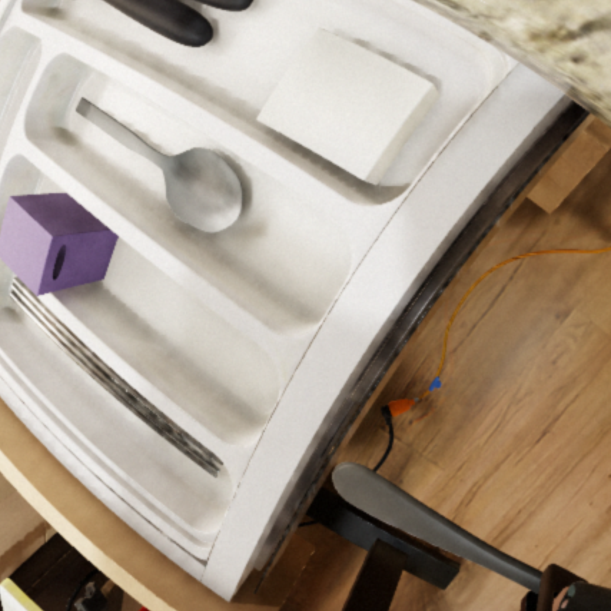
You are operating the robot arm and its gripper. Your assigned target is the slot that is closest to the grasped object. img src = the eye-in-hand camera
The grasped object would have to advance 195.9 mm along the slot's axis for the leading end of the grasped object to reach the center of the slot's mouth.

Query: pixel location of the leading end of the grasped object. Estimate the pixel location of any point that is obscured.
(333, 470)
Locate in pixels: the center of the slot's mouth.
(59, 262)
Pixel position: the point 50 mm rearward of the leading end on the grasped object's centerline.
(435, 529)
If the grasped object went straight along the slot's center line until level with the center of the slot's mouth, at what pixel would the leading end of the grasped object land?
(51, 247)
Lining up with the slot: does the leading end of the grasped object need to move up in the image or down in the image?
down
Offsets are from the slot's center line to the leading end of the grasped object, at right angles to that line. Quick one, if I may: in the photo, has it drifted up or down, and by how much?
Up, 3 mm
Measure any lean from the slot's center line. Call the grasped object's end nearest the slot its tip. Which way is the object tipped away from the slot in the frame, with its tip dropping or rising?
dropping
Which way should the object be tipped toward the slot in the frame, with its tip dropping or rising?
rising
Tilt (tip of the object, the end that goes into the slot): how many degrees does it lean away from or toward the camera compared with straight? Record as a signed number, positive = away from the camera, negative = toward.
7.7°
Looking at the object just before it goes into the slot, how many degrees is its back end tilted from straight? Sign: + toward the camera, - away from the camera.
+7.7°
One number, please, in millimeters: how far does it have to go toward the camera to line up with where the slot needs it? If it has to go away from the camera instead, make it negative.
-13 mm
